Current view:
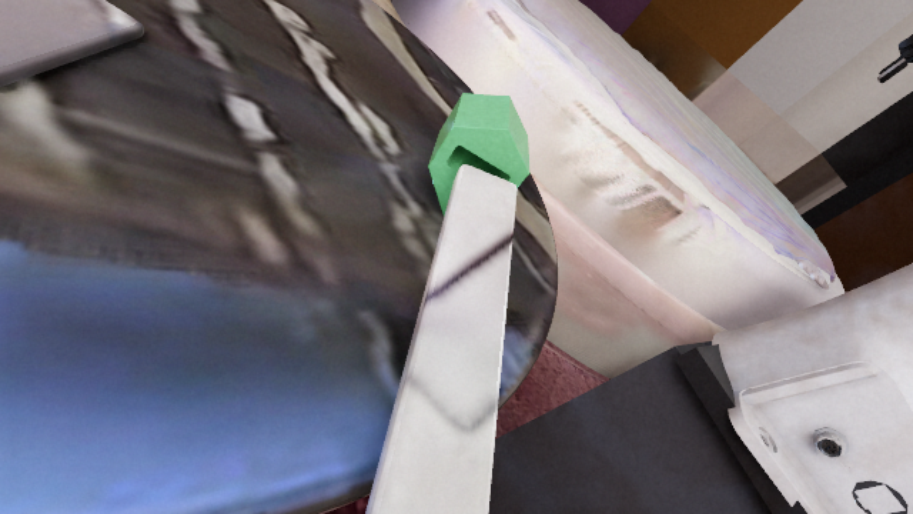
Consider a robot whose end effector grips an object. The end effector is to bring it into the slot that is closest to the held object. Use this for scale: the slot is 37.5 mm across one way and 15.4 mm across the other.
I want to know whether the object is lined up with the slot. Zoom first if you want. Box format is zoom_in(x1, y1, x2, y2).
zoom_in(350, 140, 640, 430)
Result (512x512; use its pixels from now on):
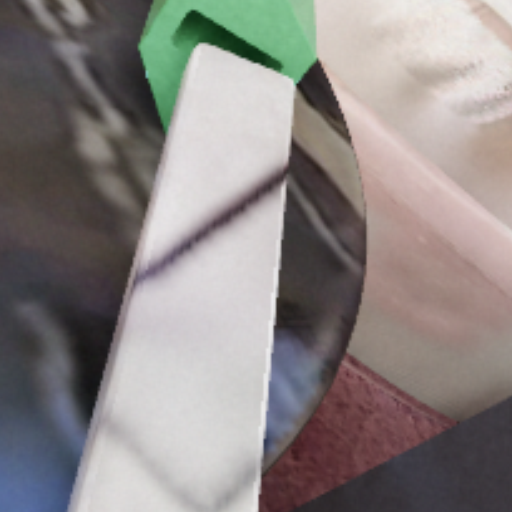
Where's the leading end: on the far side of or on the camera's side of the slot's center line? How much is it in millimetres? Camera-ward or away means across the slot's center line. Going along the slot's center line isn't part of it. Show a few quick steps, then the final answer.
Leading end at [240, 73], slot at [226, 53]
Gap along the axis ≈ 4.5 mm
Pushed straight in, it lands at [241, 66]
Its miss has a component of 10.6 px away from the camera
Scale that way ≈ 2.62 px/mm
Offset = 10.6 / 2.62 = 4.0 mm
Answer: 4.0 mm to the far side
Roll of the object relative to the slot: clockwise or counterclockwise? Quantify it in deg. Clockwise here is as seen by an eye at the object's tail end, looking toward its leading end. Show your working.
Across its leading end, its midline runs from [193, 53] to [286, 91]
Matched to the slot, that would run from [196, 47] to [282, 97]
So it's rolled about 10° counterclockwise
Answer: 10° counterclockwise
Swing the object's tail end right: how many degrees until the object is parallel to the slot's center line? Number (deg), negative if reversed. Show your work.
Leading end at [240, 73]
50 mm back along its center line: [222, 177]
If it were straight, that would be at [230, 164]
The difference has a component of 6.3 px left
At about 3.48 px/mm, that's 6.3 / 3.48 = 1.8 mm
Its tail end leans asin(1.8 / 50) = 2° that way, so its leading end points right
Answer: 2
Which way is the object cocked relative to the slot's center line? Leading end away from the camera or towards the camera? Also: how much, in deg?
6° towards
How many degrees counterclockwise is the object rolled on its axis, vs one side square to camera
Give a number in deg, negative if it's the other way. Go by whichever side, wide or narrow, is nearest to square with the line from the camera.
-15
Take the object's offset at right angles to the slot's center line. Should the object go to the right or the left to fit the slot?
It should go to the left.
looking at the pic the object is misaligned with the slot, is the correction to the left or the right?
to the left
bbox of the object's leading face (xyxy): [190, 42, 292, 102]
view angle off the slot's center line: 29°
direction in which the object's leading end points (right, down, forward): [0.16, -0.73, 0.67]
